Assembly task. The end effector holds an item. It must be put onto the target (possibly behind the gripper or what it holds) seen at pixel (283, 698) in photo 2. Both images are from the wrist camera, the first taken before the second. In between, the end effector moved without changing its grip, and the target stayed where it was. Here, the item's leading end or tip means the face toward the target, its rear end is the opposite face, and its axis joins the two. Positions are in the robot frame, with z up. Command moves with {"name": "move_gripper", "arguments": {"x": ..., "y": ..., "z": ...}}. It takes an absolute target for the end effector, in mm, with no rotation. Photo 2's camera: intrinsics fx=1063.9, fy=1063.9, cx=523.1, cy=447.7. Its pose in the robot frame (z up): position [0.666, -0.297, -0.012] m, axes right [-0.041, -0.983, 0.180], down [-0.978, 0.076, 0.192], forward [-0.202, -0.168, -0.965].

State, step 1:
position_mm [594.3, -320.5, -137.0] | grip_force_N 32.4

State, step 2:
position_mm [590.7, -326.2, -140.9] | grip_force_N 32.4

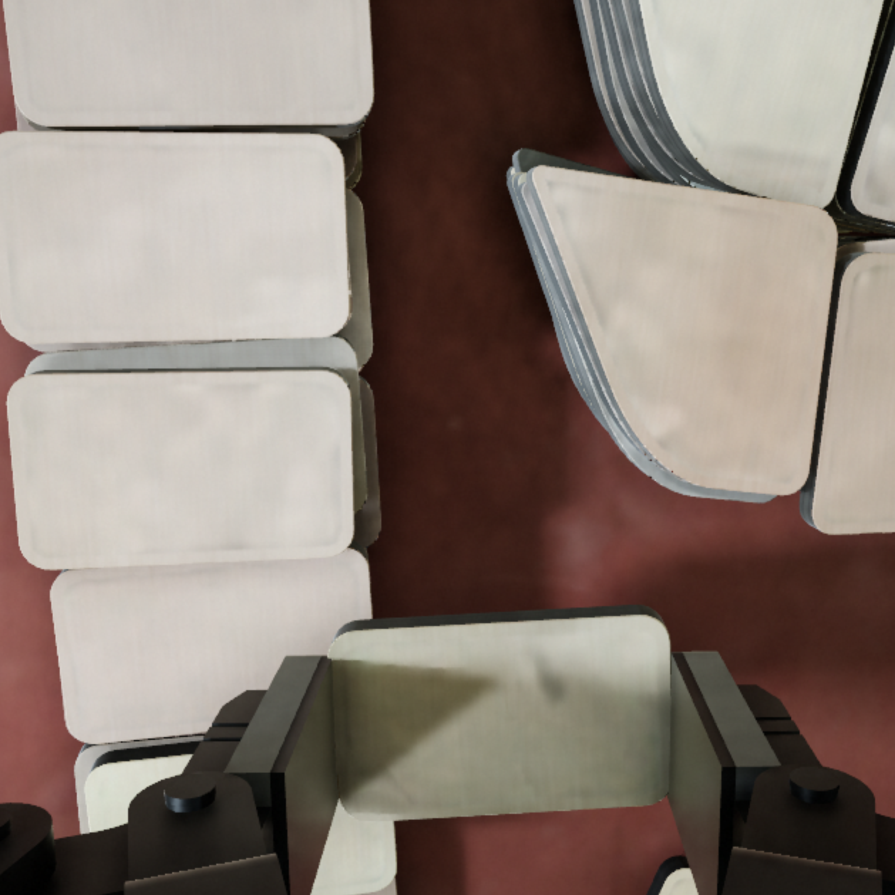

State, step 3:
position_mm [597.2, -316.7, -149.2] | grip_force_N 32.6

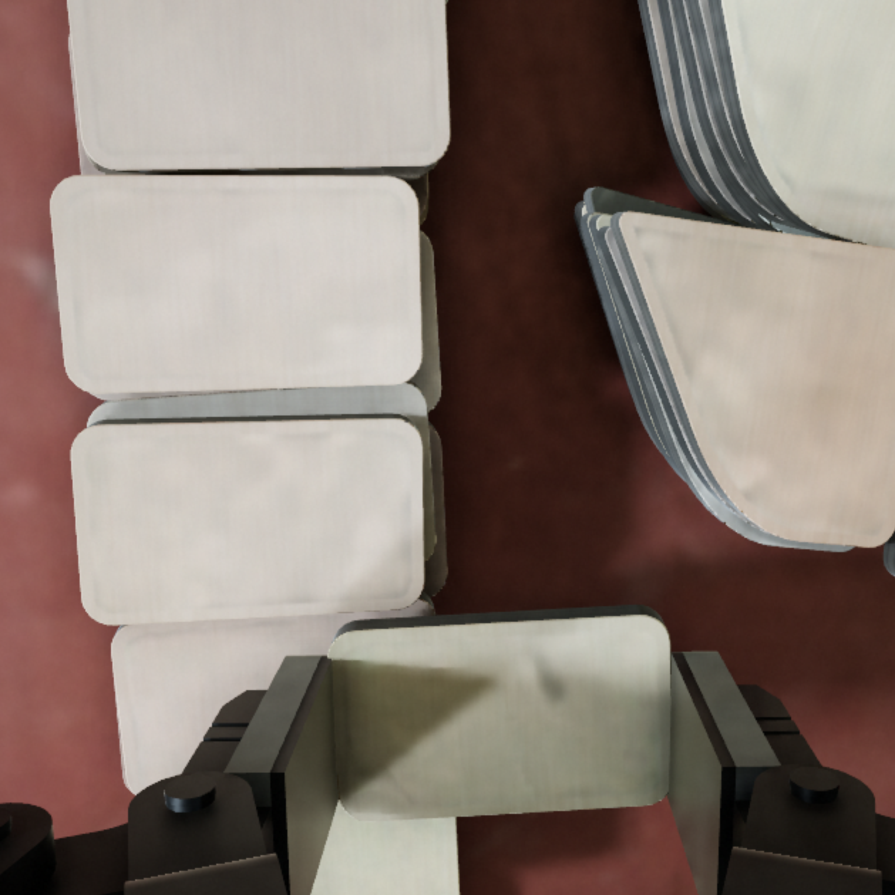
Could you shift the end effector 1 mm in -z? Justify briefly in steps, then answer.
Now at [597.2, -316.7, -149.2]
Move by [0.0, 0.0, -1.0]
x: 597.2 + 0.0 = 597.2
y: -316.7 + 0.0 = -316.7
z: -149.2 - 1.0 = -150.2
Answer: {"name": "move_gripper", "arguments": {"x": 597.2, "y": -316.7, "z": -150.2}}

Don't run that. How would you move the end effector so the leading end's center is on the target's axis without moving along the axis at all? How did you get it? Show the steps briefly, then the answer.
Now at [597.2, -316.7, -149.2]
Move by [-0.6, 31.6, 0.0]
x: 597.2 - 0.6 = 596.6
y: -316.7 + 31.6 = -285.1
z: -149.2 + 0.0 = -149.2
Answer: {"name": "move_gripper", "arguments": {"x": 596.6, "y": -285.1, "z": -149.2}}
